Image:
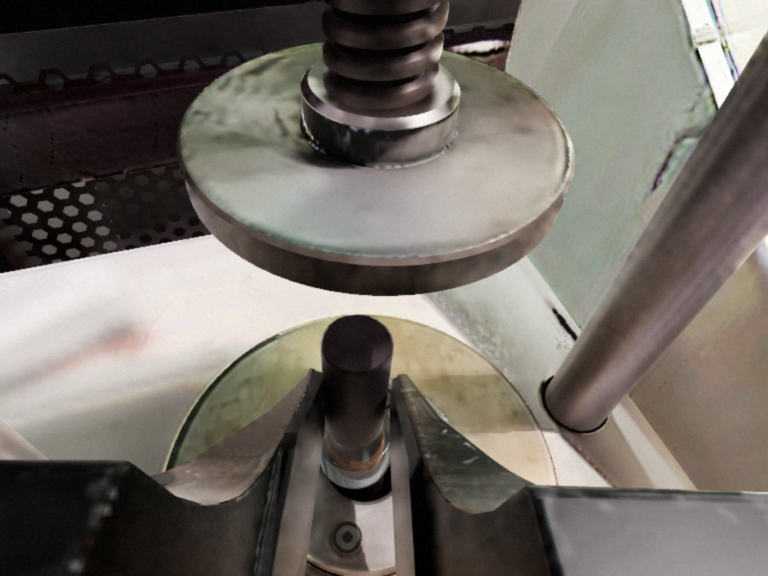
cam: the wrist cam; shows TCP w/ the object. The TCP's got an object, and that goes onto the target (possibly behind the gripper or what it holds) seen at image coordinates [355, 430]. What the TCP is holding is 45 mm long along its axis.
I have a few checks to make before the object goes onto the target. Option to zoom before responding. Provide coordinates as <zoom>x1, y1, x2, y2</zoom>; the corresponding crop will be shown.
<zoom>250, 290, 440, 480</zoom>
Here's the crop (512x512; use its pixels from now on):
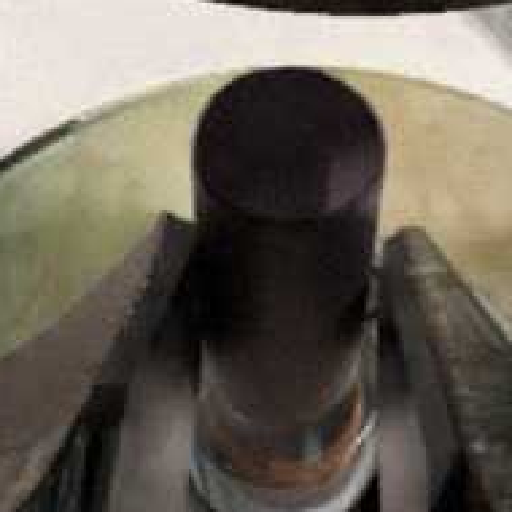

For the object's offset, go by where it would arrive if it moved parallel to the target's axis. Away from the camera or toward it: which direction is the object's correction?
Toward the camera.

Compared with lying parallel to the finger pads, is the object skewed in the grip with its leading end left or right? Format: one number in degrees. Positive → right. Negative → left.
0

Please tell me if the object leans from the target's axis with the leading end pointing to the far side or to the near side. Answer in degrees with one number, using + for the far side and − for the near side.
1

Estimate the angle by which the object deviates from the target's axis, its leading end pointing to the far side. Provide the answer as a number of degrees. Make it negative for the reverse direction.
1
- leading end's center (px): (282, 353)
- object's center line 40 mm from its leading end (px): (288, 169)
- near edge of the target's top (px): (282, 483)
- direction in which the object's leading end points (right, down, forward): [-0.06, 0.63, 0.77]
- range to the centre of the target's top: 16.1 cm
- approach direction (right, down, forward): [-0.05, 0.65, 0.76]
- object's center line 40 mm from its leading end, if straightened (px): (286, 161)
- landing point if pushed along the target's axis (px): (282, 361)
